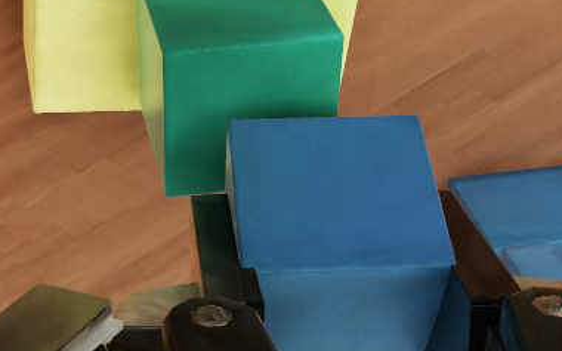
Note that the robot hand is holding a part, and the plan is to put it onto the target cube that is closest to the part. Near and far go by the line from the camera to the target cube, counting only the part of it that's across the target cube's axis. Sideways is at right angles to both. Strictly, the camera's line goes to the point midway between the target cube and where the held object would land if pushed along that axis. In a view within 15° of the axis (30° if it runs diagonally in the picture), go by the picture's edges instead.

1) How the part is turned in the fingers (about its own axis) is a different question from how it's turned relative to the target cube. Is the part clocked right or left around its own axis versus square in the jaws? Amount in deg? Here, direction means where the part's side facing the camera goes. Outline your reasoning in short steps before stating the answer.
Across its leading end, its midline runs from [224, 183] to [404, 178]
Square in the fingers, that would run from [224, 183] to [404, 179]
So it's rolled about 1° left
So: 1° left
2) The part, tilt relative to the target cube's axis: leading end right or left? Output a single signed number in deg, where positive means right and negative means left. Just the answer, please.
12
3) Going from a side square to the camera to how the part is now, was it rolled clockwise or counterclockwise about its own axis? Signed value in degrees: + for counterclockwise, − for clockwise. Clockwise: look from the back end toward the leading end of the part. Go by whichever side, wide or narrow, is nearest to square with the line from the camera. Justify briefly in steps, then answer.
Across its leading end, its midline runs from [224, 183] to [404, 178]
Square to the camera, that would run from [225, 195] to [405, 167]
So it's rolled about 11° clockwise
So: -11
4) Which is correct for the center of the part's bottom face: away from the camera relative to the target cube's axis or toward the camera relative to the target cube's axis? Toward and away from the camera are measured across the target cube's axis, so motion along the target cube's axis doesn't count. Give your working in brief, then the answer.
Leading end at [314, 181], target cube at [252, 120]
Gap along the axis ≈ 9.2 mm
Pushed straight on, it lands at [298, 148]
Its miss has a component of 44.1 px away from the camera
Scale that way ≈ 4.79 px/mm
Offset = 44.1 / 4.79 = 9.2 mm
So: away
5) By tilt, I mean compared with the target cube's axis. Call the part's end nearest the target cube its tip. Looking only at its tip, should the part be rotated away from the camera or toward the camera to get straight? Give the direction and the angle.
Away from the camera, 7°
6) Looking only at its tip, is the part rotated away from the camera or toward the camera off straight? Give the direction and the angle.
Toward the camera, 7°
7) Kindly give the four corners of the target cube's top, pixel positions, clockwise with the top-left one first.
[162, 52], [347, 34], [332, 181], [164, 200]
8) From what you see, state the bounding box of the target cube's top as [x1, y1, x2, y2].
[162, 34, 347, 200]
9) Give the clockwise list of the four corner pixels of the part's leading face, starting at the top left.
[227, 117], [419, 112], [390, 237], [221, 241]
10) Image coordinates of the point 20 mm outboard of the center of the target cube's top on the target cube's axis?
[284, 195]
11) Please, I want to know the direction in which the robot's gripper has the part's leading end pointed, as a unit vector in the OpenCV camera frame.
[-0.02, -0.74, 0.67]
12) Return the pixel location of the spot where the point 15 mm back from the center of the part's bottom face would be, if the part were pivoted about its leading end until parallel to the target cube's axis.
[342, 241]
